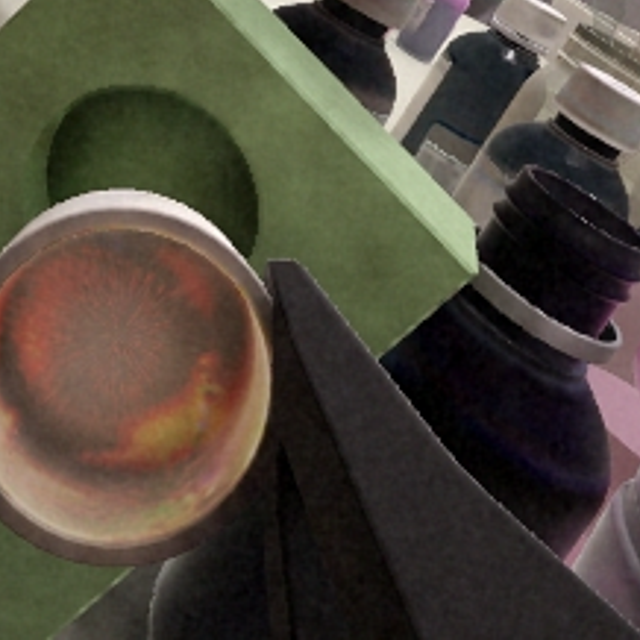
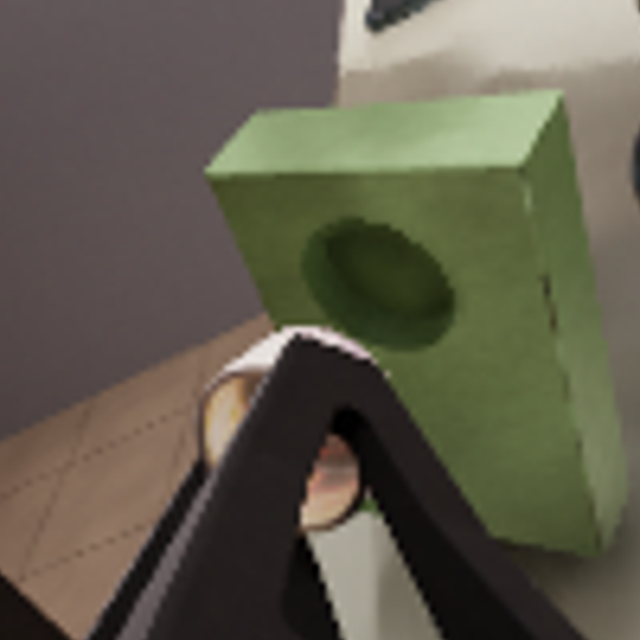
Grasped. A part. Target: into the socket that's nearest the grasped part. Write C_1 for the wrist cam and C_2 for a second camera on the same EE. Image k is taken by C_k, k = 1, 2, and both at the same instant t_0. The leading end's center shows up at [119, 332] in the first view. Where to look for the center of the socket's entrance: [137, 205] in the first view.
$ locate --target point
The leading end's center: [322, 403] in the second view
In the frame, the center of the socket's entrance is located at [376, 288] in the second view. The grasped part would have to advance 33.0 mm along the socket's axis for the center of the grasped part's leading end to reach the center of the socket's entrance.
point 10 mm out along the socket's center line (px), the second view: [353, 323]
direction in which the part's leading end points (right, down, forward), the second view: [0.44, -0.49, 0.75]
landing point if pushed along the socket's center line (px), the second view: [402, 275]
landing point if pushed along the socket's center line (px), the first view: [190, 226]
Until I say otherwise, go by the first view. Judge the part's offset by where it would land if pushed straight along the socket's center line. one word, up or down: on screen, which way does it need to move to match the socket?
up
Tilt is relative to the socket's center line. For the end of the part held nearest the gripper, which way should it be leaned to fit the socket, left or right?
left
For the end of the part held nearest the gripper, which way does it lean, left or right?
right
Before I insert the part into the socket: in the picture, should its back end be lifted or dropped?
Dropped
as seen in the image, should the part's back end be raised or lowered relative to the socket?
it should be lowered.
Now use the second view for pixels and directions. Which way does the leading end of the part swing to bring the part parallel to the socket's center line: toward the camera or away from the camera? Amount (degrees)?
16° toward
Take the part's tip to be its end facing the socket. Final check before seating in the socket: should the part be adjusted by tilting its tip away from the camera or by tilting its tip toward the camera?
It should be adjusted by tilting its tip 16° toward the camera.
